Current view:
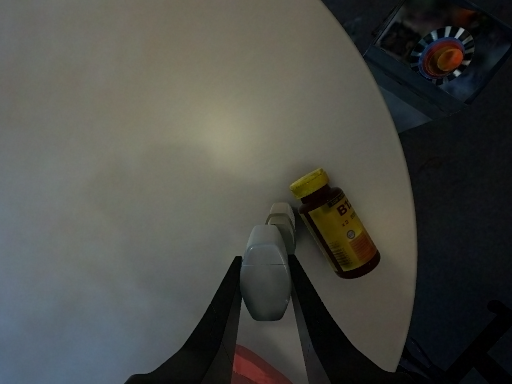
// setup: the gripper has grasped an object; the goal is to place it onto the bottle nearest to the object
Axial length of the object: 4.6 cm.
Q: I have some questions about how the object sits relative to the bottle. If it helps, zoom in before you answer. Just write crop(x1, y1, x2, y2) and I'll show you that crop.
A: crop(200, 200, 320, 320)
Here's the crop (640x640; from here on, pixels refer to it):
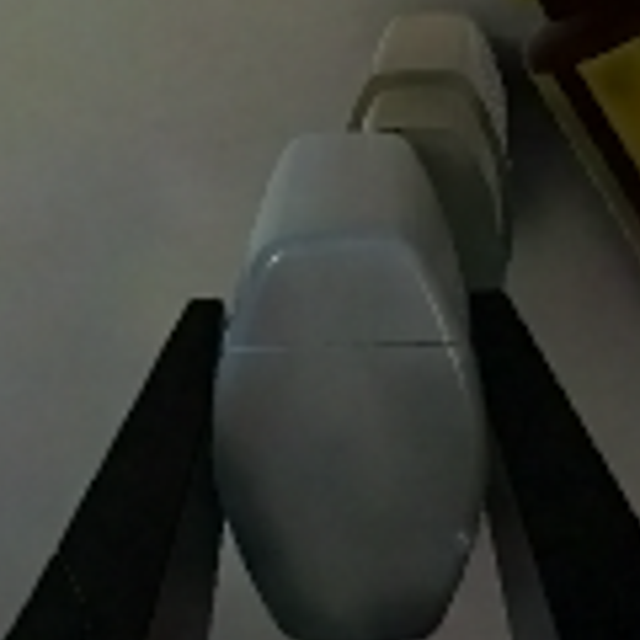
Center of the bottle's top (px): (417, 266)
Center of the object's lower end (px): (353, 291)
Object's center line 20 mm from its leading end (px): (352, 349)
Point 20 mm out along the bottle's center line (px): (411, 320)
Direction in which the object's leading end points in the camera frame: [0.05, -0.10, 0.99]
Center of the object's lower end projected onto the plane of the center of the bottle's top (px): (356, 280)
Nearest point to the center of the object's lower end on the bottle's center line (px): (416, 277)
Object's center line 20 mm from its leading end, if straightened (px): (339, 350)
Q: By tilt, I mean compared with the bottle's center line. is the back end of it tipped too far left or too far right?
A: right
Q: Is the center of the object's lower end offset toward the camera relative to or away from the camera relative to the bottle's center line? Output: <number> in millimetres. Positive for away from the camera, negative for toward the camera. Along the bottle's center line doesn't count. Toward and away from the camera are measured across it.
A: 4
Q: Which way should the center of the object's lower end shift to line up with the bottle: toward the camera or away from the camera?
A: Toward
